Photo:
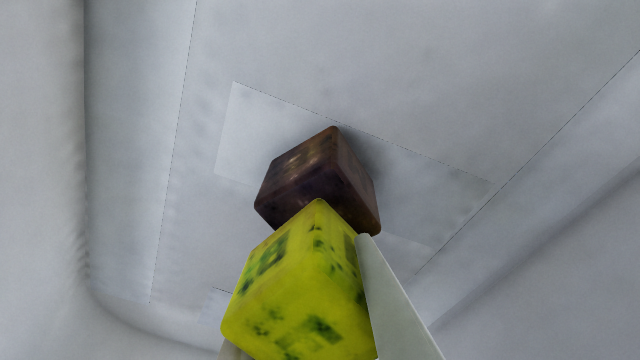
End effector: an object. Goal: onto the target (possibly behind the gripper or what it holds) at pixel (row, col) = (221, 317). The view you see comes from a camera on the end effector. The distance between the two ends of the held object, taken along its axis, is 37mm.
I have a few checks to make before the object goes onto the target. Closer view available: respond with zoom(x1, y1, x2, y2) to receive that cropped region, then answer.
zoom(190, 60, 490, 360)
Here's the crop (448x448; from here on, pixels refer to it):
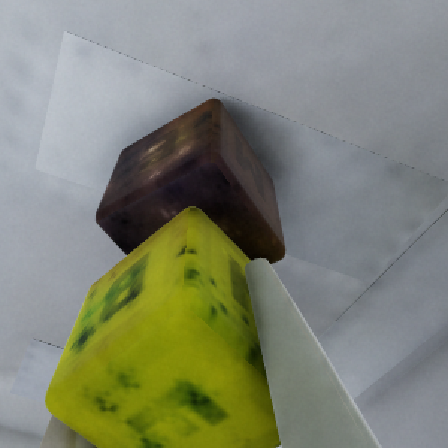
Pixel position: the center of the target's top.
(190,241)
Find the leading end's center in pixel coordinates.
(188,290)
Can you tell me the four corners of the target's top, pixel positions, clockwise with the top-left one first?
(91,221), (214,156), (287,261), (172,307)
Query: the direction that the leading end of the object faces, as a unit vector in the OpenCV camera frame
[0.02, -0.37, 0.93]
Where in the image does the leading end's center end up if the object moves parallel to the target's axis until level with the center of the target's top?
(189,276)
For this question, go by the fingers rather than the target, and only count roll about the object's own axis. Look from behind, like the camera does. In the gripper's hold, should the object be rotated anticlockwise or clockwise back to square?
It should be rotated clockwise by 12.1 degrees.
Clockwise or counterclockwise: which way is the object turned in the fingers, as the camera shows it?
counterclockwise
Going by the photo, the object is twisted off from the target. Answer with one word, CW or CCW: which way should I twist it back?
CW
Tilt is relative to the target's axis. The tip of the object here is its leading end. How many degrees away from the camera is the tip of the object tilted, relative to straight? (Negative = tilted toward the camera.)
10.9°
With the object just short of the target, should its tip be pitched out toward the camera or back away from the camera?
Out toward the camera
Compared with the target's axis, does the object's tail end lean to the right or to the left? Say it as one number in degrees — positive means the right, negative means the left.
1.1
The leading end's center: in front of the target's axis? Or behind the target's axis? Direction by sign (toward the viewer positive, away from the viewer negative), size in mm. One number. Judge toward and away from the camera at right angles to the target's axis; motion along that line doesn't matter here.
-12
